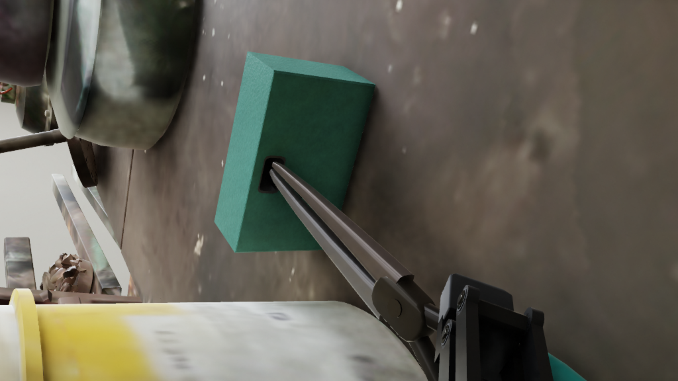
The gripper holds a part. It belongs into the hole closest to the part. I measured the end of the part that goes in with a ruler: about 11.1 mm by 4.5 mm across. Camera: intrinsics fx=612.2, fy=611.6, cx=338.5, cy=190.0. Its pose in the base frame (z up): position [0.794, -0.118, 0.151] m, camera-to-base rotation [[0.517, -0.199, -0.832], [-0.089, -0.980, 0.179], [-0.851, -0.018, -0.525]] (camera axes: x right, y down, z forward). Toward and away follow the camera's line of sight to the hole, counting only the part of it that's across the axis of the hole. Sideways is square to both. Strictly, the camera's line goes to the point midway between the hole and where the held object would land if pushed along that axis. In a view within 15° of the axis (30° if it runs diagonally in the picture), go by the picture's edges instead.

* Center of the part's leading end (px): x=273, y=167
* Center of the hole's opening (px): x=271, y=174
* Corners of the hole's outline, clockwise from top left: x=266, y=157, x=284, y=158, x=277, y=191, x=258, y=190
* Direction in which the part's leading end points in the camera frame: [-0.56, -0.54, 0.62]
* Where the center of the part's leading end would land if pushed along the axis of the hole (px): x=268, y=162
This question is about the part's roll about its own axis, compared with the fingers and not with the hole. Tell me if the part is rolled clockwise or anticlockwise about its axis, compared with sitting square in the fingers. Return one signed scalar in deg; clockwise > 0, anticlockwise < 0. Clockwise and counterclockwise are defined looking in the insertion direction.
5
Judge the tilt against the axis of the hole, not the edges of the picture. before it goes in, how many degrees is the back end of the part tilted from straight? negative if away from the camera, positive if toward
-12°
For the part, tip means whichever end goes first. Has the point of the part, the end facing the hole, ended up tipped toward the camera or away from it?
Toward the camera
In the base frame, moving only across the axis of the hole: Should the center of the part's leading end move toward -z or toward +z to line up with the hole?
-z
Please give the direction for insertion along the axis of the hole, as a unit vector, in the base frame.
[-0.80, 0.60, 0.00]
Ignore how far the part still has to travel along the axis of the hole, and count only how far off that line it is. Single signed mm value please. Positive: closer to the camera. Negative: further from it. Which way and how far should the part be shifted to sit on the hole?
-5
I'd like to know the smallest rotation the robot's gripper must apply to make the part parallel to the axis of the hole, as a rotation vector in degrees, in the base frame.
[-6, -7, 8]
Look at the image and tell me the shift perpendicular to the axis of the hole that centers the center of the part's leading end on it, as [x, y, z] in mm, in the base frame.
[-3.2, -4.3, -2.6]
